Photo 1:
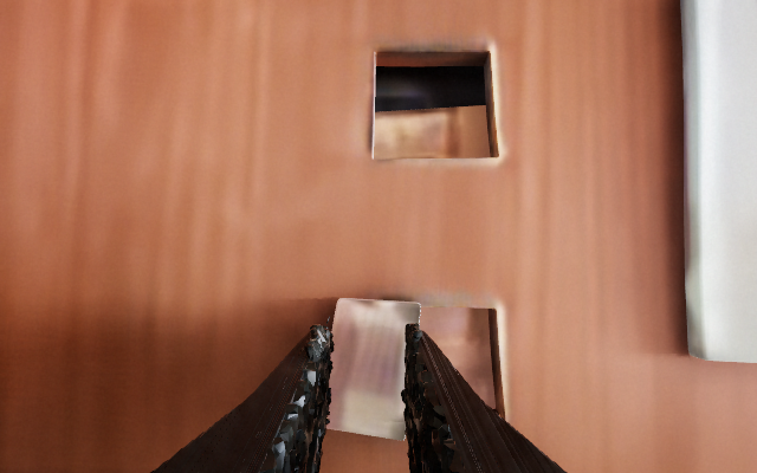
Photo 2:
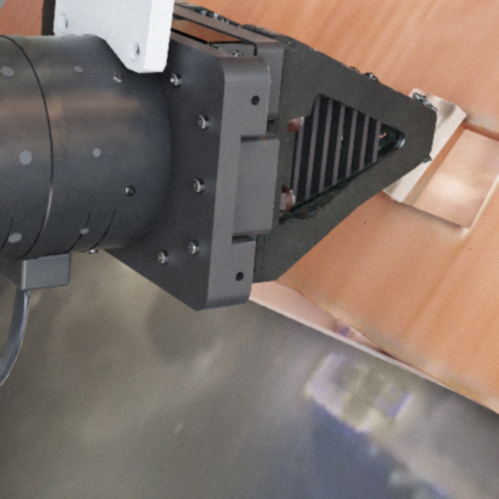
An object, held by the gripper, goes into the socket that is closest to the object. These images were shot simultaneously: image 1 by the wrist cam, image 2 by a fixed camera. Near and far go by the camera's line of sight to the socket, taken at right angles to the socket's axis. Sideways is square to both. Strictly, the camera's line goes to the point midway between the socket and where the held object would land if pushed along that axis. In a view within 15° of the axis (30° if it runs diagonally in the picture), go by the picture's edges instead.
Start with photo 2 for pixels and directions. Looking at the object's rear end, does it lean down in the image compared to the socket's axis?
No
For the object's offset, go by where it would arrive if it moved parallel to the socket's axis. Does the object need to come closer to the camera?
Yes.
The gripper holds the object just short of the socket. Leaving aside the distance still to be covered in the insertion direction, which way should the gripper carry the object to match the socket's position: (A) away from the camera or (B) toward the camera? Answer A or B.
B
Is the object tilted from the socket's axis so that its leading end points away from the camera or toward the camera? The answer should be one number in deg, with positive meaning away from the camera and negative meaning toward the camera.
+1
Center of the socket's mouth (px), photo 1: [434, 362]
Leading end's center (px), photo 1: [368, 360]
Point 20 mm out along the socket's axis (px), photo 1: [445, 384]
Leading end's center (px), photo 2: [414, 147]
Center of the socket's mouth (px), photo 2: [454, 168]
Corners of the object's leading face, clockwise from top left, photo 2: [426, 92], [468, 115], [401, 204], [362, 178]
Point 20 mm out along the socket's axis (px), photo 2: [413, 136]
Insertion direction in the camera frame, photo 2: [0.68, 0.44, 0.59]
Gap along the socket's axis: 3.2 mm
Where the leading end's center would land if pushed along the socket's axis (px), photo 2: [420, 152]
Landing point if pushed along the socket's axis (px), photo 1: [369, 357]
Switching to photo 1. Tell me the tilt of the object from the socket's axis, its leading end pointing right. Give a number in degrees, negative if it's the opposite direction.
-1
